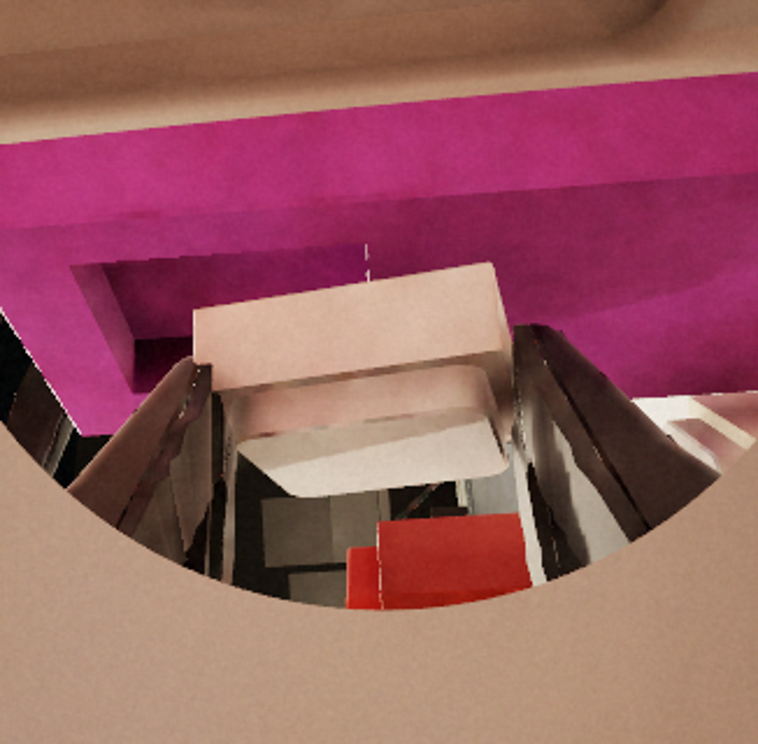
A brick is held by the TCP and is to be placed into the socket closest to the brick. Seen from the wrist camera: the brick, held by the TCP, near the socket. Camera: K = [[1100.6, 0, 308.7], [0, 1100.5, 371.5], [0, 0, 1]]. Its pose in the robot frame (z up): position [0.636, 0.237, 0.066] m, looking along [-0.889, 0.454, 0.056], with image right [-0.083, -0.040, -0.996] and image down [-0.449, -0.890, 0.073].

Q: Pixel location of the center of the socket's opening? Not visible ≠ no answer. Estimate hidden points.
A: (236, 327)
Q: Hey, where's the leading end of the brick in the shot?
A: (369, 340)
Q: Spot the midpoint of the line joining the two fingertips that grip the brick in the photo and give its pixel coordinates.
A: (370, 383)
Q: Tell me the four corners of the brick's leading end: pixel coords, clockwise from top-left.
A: (191, 309), (491, 260), (518, 366), (276, 400)
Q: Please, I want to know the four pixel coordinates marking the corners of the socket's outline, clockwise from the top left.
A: (67, 265), (367, 243), (373, 378), (132, 394)
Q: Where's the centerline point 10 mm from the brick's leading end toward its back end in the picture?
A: (375, 422)
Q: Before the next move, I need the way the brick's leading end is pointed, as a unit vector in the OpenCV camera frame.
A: [-0.05, -0.93, 0.35]
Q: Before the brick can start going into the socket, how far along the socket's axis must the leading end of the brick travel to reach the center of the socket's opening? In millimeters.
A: 5.9 mm
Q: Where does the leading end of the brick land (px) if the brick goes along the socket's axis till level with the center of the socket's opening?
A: (365, 296)
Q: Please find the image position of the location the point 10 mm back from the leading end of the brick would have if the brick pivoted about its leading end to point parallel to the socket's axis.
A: (375, 418)
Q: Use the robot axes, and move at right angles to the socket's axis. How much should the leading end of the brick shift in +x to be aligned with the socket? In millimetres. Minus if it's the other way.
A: -5.1
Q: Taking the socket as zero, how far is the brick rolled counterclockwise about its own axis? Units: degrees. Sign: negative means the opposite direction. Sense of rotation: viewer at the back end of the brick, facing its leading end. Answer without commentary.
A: 11
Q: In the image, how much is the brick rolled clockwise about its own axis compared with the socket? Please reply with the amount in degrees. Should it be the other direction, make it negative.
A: -11
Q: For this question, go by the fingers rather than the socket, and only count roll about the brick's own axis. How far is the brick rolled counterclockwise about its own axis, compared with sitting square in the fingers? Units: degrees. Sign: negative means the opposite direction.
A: 9
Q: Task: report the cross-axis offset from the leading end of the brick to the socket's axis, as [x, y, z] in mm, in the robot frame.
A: [-5.1, 0.0, 16.2]
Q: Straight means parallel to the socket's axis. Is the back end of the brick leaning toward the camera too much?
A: No
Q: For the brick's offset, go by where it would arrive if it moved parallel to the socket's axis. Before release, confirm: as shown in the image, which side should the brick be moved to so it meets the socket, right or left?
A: Left
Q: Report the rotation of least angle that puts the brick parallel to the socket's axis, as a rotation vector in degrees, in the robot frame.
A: [0, 0, 6]
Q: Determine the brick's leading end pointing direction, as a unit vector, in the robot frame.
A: [0.11, 0.99, 0.01]
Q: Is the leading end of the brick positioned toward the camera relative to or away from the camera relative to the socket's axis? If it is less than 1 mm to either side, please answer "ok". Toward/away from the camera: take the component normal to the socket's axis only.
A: toward
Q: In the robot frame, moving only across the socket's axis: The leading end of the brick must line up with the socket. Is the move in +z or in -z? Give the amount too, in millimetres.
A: 16.2 mm +z
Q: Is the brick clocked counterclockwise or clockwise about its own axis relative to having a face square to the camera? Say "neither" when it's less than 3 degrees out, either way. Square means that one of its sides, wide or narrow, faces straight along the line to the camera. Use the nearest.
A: counterclockwise
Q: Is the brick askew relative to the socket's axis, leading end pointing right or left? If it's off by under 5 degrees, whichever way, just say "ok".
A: ok
